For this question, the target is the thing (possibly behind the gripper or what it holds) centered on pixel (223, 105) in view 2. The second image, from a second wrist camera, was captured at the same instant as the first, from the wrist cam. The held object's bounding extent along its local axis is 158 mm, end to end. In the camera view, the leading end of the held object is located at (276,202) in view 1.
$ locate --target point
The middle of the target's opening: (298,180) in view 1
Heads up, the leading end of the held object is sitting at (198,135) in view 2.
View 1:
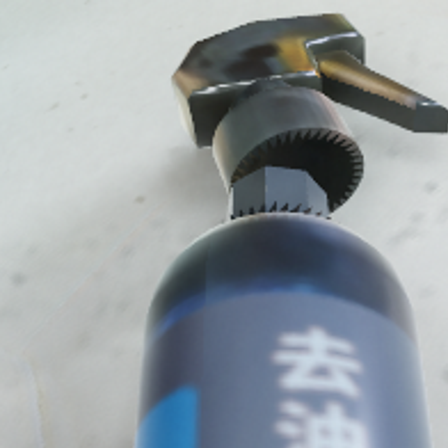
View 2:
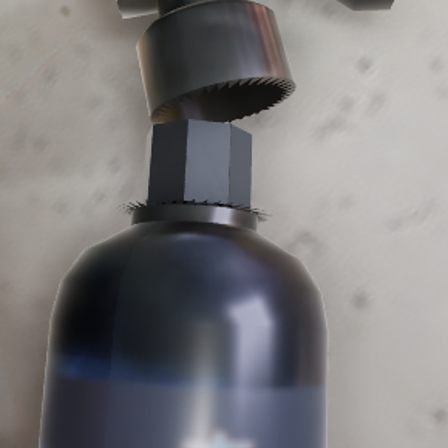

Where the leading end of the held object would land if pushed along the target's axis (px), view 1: (270,187)
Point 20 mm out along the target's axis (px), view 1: (326,244)
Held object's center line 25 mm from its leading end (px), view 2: (192,260)

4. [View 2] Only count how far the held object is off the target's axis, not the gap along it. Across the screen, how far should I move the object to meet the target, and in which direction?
6.1 mm to the right

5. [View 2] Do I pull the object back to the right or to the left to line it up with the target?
right

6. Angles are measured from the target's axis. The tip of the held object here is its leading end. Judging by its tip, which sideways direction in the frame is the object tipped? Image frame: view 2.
Right

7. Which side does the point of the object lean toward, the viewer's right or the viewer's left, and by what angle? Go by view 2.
The viewer's right, 14.4°
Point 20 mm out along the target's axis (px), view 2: (246,201)

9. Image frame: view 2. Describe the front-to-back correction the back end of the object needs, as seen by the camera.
Leaning away from the camera

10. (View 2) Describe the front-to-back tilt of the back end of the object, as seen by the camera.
Leaning toward the camera
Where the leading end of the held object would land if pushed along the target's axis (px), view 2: (193,112)
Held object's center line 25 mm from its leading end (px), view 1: (278,287)
